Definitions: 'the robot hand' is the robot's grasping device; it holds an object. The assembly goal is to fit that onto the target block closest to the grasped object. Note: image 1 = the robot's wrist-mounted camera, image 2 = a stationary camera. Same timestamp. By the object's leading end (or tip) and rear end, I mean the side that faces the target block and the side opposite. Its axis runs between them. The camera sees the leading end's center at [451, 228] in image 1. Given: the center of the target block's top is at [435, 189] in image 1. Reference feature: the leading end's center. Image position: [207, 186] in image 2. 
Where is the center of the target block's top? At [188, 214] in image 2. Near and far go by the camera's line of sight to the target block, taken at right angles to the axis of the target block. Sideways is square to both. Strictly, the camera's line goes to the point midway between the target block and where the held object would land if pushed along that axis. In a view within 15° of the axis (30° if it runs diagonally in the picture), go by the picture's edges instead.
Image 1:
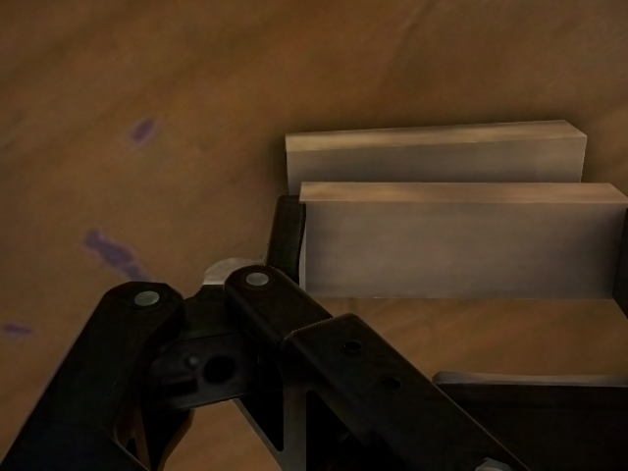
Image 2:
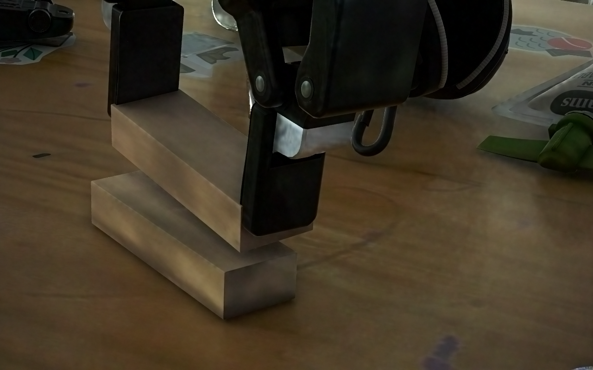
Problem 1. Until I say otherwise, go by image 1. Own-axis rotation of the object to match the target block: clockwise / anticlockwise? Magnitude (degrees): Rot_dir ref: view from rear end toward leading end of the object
Anticlockwise, 2°
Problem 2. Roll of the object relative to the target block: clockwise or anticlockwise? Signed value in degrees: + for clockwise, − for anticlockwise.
+2
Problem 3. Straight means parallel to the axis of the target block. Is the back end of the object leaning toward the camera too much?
Yes
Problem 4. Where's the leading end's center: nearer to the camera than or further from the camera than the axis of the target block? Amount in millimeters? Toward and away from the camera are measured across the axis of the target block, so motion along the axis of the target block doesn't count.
Further, 9 mm
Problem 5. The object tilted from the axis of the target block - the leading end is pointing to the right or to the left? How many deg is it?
Right, 2°
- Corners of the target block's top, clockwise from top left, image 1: [284, 149], [589, 134], [575, 226], [288, 241]
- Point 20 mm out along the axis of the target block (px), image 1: [455, 222]
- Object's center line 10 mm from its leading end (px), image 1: [458, 244]
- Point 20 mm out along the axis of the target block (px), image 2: [189, 151]
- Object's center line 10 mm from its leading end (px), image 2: [207, 156]
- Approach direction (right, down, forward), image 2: [-0.04, 0.92, 0.38]
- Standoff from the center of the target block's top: 6 mm
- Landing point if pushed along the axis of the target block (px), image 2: [206, 205]
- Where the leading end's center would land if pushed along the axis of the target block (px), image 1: [445, 218]
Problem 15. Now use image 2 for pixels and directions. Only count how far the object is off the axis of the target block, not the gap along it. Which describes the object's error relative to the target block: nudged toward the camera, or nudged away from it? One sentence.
It's nudged away from the camera.
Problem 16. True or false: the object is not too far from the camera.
False
